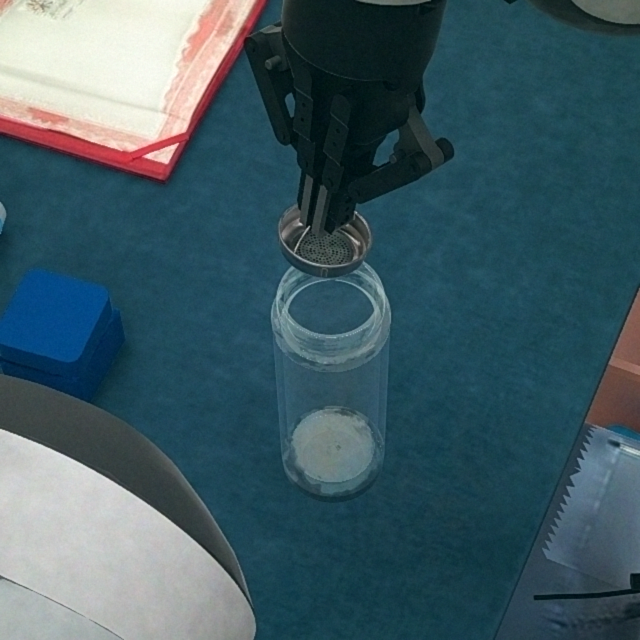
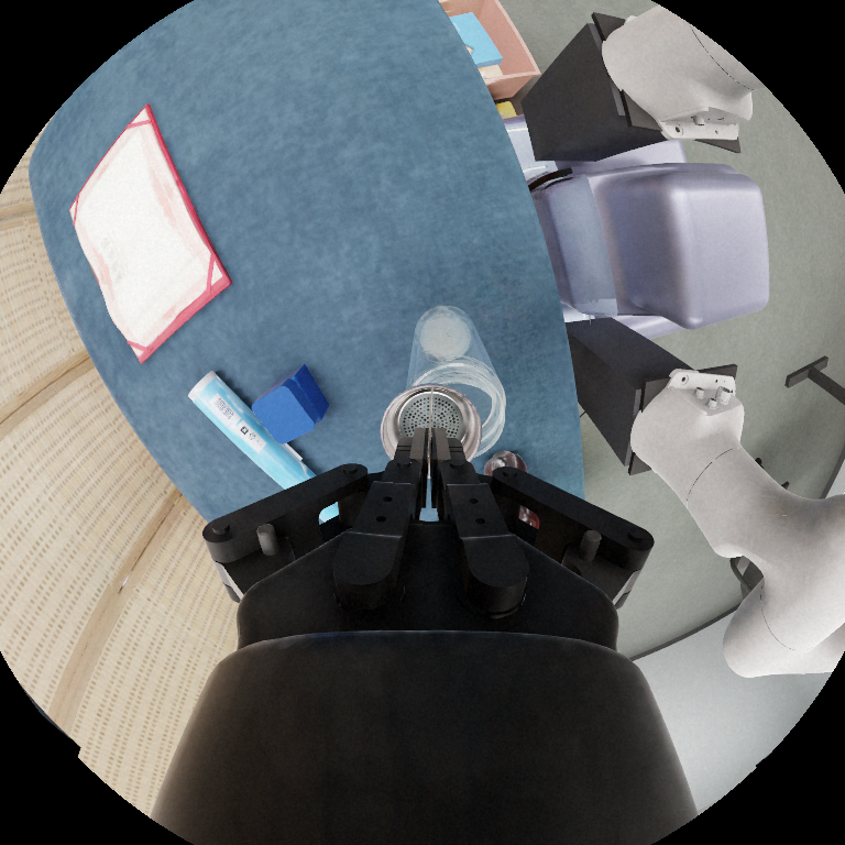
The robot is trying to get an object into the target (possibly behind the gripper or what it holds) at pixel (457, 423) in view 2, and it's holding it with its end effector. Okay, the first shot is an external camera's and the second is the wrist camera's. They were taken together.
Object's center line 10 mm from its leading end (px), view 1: (324, 238)
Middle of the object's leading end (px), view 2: (431, 424)
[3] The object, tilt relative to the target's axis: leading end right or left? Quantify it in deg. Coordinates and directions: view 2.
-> 1° left
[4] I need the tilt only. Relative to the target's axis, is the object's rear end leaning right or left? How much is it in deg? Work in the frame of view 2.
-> 1° right
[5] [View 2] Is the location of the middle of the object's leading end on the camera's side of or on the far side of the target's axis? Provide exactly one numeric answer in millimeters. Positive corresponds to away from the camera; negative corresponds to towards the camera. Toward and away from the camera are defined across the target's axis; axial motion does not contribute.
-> -10.9
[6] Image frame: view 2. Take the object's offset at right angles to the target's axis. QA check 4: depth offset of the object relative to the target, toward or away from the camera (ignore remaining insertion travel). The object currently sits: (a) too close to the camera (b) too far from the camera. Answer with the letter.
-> a
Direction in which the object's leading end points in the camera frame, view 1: [-0.13, 0.66, 0.74]
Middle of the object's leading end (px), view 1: (321, 251)
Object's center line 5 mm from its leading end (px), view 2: (431, 427)
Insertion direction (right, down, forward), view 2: [0.01, -0.53, 0.85]
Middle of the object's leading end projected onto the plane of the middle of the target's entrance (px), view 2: (430, 409)
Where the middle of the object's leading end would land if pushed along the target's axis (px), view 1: (321, 268)
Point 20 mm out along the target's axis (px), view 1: (330, 273)
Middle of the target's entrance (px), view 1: (330, 294)
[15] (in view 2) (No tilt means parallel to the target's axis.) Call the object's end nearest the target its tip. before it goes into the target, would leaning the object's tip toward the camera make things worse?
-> no
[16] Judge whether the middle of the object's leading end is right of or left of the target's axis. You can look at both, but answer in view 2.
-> Left
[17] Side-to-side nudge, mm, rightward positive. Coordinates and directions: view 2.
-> 15.0 mm
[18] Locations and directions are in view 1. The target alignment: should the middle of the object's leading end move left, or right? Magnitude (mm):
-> 4.7 mm right
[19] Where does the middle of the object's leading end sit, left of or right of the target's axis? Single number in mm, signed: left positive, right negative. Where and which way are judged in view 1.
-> 4.7
